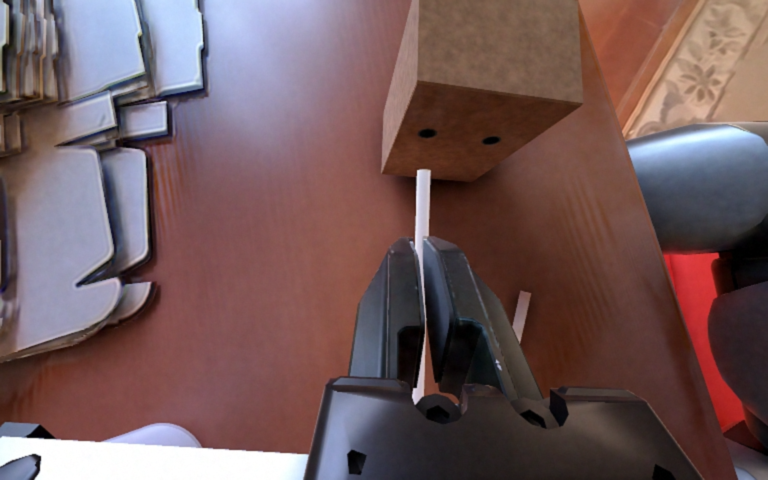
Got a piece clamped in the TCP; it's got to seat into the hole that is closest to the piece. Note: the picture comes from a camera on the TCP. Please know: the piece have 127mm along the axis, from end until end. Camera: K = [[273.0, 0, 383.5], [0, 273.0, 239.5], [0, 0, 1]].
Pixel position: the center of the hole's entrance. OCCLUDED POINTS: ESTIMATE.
(427, 133)

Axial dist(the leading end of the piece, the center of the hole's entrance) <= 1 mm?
No

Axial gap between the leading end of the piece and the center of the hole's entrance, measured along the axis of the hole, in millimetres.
12.5 mm

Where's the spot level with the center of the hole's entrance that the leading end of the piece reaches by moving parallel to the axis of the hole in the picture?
(424, 139)

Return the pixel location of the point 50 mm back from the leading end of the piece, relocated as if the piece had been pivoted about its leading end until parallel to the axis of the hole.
(421, 302)

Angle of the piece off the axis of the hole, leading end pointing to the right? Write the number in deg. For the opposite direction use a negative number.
0.4

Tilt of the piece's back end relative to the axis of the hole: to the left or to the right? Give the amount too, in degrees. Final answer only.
Left, 0.4°

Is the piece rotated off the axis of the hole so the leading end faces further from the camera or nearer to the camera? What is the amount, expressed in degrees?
Nearer, 11.8°

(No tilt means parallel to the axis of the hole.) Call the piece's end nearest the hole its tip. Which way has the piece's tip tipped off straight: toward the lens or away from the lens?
Toward the lens, by 11.8°.

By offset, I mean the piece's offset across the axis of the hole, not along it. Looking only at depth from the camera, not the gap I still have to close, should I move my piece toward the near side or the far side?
Toward the near side.

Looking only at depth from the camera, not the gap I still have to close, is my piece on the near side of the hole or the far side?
It's on the far side.
